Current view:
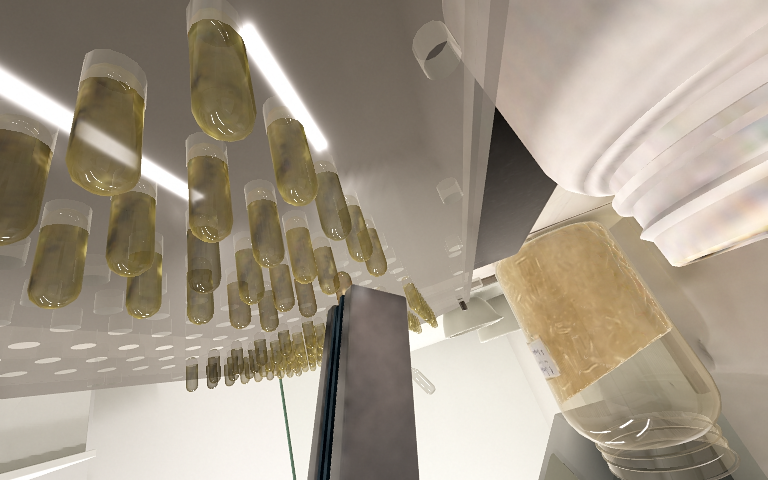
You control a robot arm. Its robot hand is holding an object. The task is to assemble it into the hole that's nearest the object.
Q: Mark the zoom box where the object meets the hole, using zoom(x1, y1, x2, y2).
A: zoom(300, 230, 400, 330)
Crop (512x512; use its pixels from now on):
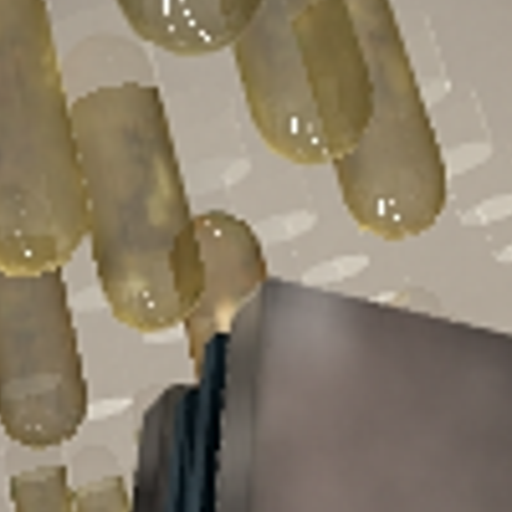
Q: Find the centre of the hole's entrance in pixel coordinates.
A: [206, 176]
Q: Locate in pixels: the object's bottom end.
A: [206, 216]
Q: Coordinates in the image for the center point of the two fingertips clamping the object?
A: [336, 388]
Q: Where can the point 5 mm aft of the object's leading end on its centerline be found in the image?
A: [222, 283]
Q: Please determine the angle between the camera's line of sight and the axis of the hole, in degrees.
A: 68
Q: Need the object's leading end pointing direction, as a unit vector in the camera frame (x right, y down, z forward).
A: [-0.29, -0.83, 0.48]
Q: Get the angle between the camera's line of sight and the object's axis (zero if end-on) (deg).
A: 65
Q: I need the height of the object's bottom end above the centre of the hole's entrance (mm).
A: 4.4
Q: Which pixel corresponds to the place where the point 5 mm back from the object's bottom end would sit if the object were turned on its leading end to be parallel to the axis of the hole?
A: [224, 285]
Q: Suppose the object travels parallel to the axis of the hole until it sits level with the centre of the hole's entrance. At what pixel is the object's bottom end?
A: [191, 158]
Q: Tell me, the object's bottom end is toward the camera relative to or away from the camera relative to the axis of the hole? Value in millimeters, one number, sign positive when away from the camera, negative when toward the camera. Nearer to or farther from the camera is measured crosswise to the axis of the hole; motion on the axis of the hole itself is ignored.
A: -3.9
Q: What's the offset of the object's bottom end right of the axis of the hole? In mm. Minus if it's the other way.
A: -0.7
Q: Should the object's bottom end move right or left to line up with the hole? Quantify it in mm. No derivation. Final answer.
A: 0.7 mm right
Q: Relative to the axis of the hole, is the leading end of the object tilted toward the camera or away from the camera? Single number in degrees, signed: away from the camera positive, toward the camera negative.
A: 5
